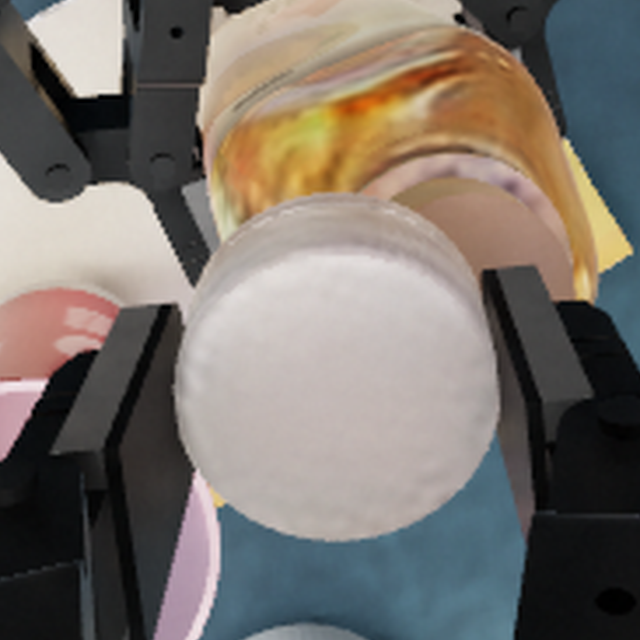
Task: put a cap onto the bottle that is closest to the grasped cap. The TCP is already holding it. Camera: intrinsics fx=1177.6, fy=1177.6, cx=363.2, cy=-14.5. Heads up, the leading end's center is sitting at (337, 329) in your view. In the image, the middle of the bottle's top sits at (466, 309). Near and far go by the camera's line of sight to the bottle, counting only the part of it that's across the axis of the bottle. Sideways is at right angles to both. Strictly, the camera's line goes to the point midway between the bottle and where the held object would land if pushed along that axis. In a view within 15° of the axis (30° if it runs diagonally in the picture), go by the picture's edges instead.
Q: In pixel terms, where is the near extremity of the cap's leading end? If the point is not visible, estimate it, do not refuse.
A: (269, 206)

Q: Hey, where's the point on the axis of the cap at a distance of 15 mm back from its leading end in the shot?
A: (337, 394)

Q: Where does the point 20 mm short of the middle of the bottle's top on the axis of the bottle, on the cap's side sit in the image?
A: (506, 368)

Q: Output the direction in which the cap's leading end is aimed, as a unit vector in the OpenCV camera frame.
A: [-0.02, -0.23, 0.97]

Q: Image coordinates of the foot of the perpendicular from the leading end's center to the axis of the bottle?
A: (476, 323)

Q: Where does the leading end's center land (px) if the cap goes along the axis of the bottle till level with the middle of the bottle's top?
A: (332, 314)

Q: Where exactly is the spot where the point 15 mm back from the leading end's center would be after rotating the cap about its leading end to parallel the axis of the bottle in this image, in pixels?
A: (354, 376)

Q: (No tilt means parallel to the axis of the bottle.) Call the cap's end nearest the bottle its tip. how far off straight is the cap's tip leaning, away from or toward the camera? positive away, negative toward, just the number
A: -4°

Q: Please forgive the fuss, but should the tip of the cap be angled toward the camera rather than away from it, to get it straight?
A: No

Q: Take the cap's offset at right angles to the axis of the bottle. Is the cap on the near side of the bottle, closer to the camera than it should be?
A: Yes

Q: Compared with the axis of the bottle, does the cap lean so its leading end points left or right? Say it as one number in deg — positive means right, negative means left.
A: 10

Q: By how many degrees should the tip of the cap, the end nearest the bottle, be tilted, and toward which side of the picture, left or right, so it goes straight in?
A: 10° to the left
